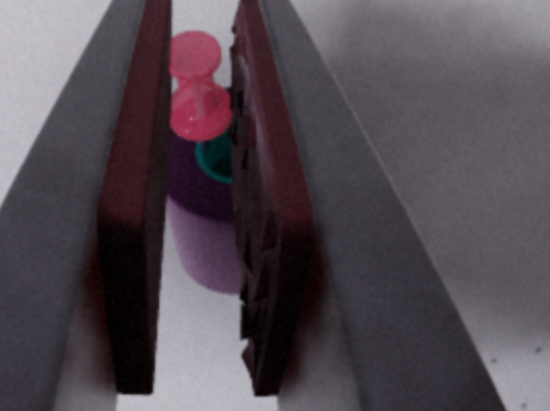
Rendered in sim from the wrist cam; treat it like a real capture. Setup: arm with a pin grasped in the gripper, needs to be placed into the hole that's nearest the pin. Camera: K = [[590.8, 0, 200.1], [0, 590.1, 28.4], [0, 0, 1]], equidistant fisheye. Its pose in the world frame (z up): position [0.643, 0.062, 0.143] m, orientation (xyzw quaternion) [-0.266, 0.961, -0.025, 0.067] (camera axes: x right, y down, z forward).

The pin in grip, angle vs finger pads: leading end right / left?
right

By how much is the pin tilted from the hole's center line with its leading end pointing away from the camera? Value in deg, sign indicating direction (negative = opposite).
0

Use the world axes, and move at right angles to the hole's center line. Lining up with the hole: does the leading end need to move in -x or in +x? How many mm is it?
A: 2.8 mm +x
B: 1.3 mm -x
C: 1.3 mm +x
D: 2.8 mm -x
D

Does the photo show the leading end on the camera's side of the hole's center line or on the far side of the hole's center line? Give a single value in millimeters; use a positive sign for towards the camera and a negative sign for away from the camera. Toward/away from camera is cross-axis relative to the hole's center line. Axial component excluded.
1.0

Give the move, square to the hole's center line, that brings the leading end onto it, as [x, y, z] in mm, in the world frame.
[-2.8, -3.0, -1.0]

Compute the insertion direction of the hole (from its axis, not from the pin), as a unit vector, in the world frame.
[-0.29, 0.54, -0.79]

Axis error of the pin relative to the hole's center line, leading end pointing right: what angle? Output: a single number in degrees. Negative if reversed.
1

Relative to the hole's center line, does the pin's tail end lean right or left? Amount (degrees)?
left, 1 deg
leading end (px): (205, 153)
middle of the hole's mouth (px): (232, 150)
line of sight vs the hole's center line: 31 deg
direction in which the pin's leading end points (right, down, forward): [0.08, 0.67, 0.73]
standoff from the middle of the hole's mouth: 1.3 mm
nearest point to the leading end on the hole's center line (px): (232, 145)
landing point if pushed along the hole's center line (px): (206, 157)
